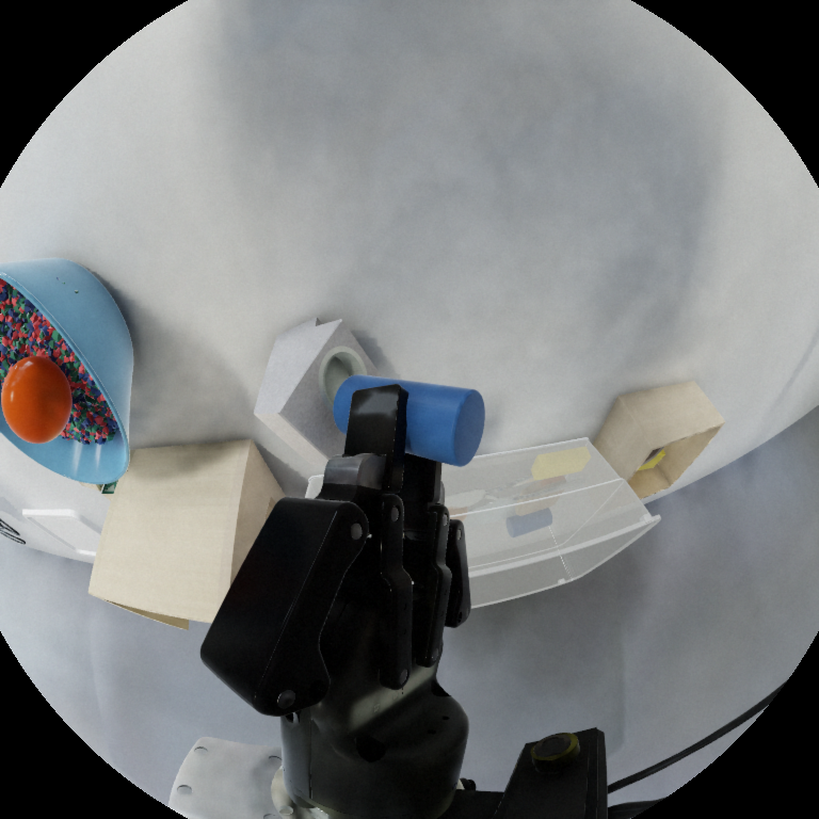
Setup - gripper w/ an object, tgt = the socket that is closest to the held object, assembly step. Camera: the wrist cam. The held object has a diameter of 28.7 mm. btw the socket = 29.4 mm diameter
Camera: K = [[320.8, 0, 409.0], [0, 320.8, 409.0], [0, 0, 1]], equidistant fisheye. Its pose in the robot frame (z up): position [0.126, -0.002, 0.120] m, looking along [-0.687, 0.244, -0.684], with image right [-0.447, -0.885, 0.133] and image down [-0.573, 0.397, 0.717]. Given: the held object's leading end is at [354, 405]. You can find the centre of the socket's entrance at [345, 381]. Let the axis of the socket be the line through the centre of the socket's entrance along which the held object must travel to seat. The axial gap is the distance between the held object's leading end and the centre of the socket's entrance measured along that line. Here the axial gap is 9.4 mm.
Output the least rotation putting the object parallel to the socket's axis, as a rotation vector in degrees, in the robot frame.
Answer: [9, 2, 4]
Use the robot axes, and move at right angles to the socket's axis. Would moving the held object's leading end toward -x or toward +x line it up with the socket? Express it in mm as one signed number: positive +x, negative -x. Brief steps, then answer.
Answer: Move toward the bottom of the picture ≈ -11.5 mm, along [-0.64, 0.36, 0.68]
Move further from the camera ≈ 4.4 mm, along [-0.77, -0.30, -0.57]
x: -11.5 × -0.64 + 4.4 × -0.77 = 4.0 mm
=> 4.0
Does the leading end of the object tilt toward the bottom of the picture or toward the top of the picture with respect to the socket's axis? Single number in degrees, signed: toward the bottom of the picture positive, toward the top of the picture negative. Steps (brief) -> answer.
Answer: Leading end at [354, 405]
50 mm back along its center line: [452, 425]
If it were straight, that would be at [455, 402]
The difference has a component of 22.5 px toward the bottom of the picture
At about 2.67 px/mm, that's 22.5 / 2.67 = 8.4 mm
Its back end leans asin(8.4 / 50) = 10° that way, so its leading end points toward the top of the picture
=> -10
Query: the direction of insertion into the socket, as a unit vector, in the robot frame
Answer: [0.00, 0.88, -0.47]
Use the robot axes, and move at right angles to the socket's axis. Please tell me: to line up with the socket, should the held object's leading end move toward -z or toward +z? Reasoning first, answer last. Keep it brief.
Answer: Move toward the bottom of the picture ≈ -11.5 mm, along [-0.64, 0.36, 0.68]
Move further from the camera ≈ 4.4 mm, along [-0.77, -0.30, -0.57]
z: -11.5 × 0.68 + 4.4 × -0.57 = -10.3 mm
=> -z
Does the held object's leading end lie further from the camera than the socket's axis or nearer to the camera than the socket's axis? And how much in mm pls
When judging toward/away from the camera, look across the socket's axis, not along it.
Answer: 4.4 mm nearer
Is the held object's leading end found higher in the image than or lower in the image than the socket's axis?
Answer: lower
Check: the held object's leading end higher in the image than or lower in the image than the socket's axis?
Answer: lower
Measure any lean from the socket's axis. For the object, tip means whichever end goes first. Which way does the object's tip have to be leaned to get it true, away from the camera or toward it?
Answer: Toward
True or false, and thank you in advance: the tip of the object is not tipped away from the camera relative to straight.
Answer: False
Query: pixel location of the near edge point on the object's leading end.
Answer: [331, 407]
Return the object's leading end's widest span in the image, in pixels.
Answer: 62
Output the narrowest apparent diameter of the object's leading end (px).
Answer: 42
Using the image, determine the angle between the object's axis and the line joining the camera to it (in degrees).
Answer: 47
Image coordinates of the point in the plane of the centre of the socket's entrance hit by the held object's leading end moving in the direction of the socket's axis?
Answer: [340, 405]
